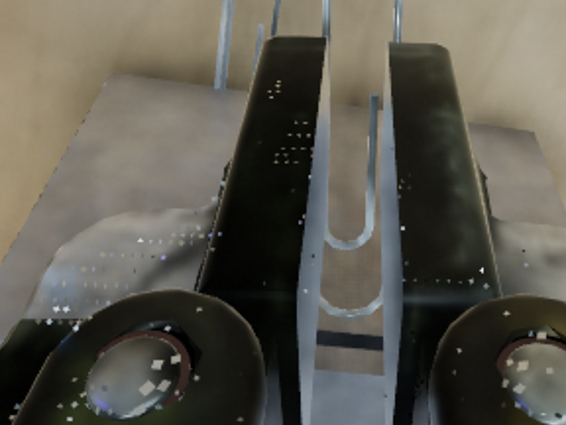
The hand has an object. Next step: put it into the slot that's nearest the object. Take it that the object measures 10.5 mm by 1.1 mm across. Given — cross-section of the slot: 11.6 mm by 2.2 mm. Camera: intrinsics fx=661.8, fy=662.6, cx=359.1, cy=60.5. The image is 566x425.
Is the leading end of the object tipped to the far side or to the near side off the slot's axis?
Near side
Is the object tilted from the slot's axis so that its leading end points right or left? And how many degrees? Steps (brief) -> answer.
Leading end at (349, 318)
30 mm back along its center line: (355, 101)
If it were straight, that would be at (396, 136)
The difference has a component of 50.7 px left
At about 8.84 px/mm, that's 50.7 / 8.84 = 5.7 mm
Its tail end leans asin(5.7 / 30) = 11° that way, so its leading end points right
=> 11° right
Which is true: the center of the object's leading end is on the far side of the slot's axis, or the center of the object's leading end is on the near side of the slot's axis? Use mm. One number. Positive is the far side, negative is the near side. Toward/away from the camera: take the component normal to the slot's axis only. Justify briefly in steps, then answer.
Leading end at (349, 318), slot at (345, 340)
Gap along the axis ≈ 1.5 mm
Pushed straight in, it lands at (347, 325)
Its miss has a component of 14.4 px to the far side
Scale that way ≈ 6.5 px/mm
Offset = 14.4 / 6.5 = 2.2 mm
=> 2.2
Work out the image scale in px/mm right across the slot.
7.8
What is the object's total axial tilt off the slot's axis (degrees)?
17
